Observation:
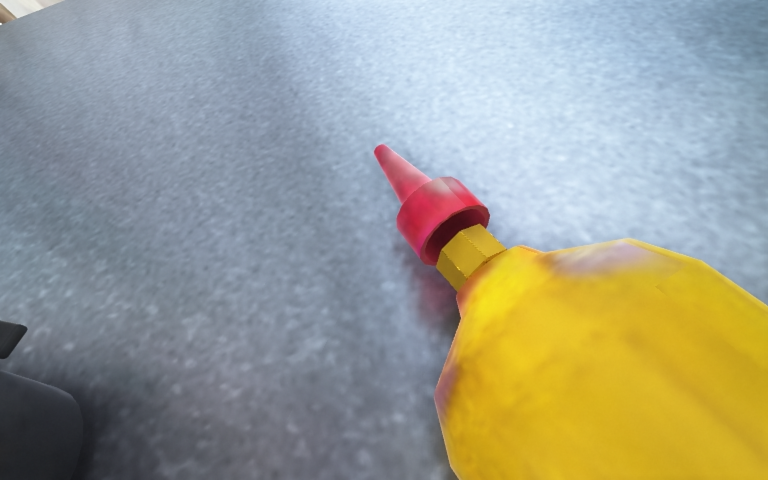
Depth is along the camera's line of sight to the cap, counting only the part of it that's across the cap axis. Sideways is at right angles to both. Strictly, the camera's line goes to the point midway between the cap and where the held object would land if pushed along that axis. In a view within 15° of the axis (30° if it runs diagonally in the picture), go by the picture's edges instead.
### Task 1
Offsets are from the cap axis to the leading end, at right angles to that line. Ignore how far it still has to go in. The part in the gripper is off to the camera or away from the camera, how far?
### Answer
Away from the camera, 2.1 mm.

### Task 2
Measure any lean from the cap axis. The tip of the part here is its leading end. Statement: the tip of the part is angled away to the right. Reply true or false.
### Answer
false
